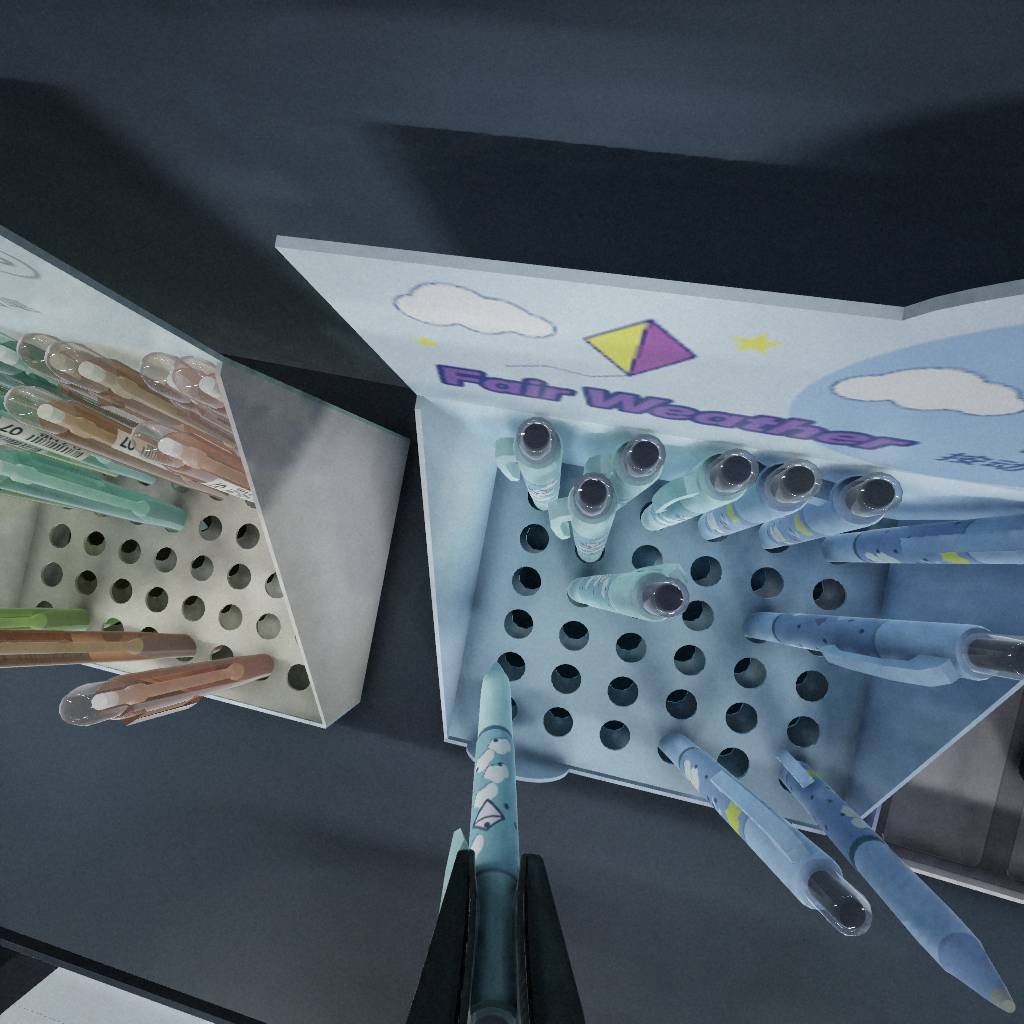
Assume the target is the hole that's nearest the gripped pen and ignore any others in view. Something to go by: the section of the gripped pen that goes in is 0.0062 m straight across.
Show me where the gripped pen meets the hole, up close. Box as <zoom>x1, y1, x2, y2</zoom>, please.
<zoom>450, 600, 570, 720</zoom>
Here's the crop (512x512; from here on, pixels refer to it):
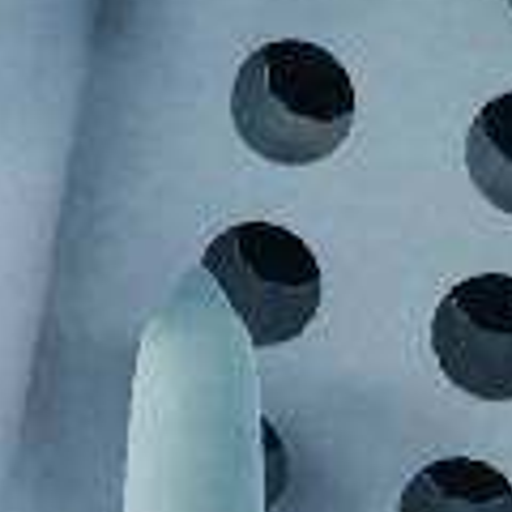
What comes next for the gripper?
Swing the gripped pen's back end 10° left and 12° up in the image, pivoting on its leading end. Move the gripped pen 4 mm right and 3 mm down in the image. Then push it straight in.
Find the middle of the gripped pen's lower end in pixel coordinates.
(197, 276)
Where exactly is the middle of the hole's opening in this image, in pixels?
(259, 284)
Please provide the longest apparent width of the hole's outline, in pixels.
129
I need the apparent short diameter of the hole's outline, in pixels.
122
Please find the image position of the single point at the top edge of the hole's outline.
(259, 220)
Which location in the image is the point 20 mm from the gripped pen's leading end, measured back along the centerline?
(195, 387)
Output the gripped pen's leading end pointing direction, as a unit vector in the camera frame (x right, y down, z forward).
[-0.02, -0.19, 0.98]
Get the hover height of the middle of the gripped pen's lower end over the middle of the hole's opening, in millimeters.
11
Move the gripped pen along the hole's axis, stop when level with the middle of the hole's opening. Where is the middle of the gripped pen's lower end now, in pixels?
(219, 248)
